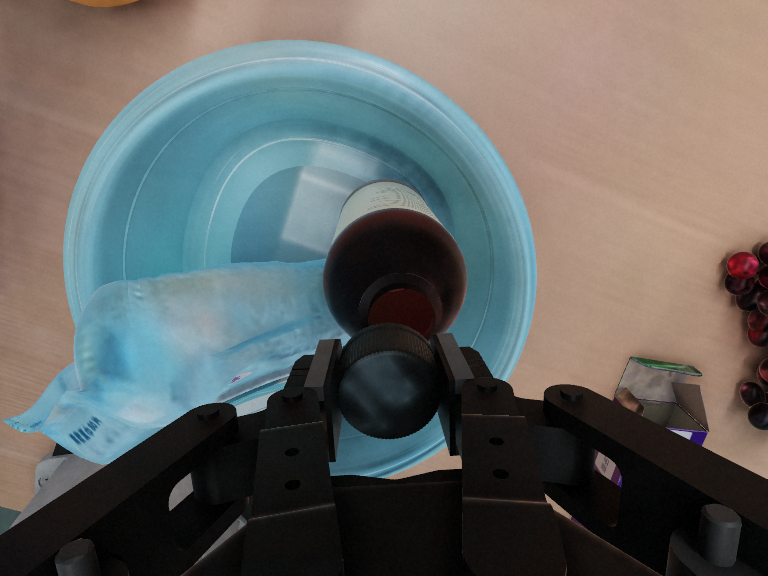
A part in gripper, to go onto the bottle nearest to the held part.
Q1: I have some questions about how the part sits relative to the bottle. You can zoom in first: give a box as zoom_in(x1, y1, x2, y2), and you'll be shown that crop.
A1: zoom_in(310, 260, 520, 470)
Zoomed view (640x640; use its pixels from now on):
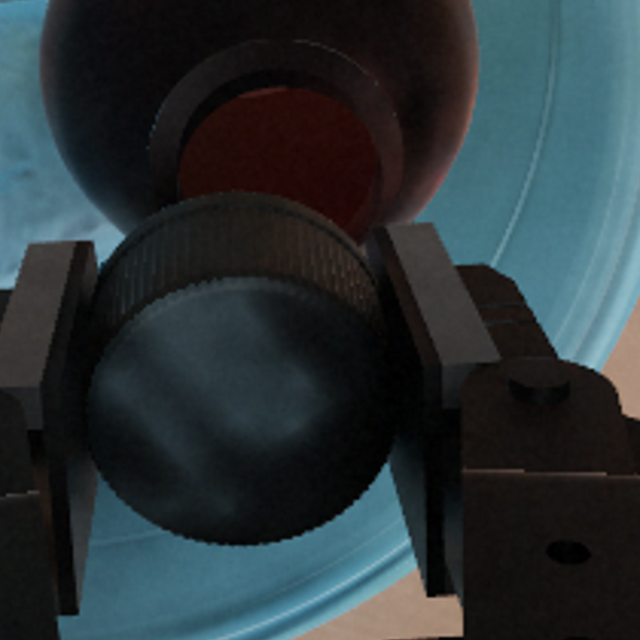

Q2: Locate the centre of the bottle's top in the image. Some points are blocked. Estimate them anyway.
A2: [276, 162]

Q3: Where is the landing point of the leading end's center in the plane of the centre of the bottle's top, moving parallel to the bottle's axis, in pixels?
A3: [226, 196]

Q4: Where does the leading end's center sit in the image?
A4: [236, 326]

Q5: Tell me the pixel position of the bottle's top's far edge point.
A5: [289, 278]

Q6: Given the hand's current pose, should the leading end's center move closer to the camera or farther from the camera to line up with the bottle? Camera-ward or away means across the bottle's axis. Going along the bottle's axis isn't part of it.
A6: closer

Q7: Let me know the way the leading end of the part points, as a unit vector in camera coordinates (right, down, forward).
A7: [-0.02, -0.34, 0.94]

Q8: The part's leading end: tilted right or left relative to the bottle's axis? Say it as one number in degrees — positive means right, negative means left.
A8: 0

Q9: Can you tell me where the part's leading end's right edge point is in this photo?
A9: [383, 309]

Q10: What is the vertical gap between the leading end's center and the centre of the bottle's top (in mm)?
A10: 34 mm

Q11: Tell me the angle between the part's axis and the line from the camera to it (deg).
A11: 29 degrees

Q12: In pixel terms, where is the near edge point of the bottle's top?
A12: [262, 40]

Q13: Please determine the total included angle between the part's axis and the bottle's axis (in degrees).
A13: 1 degree
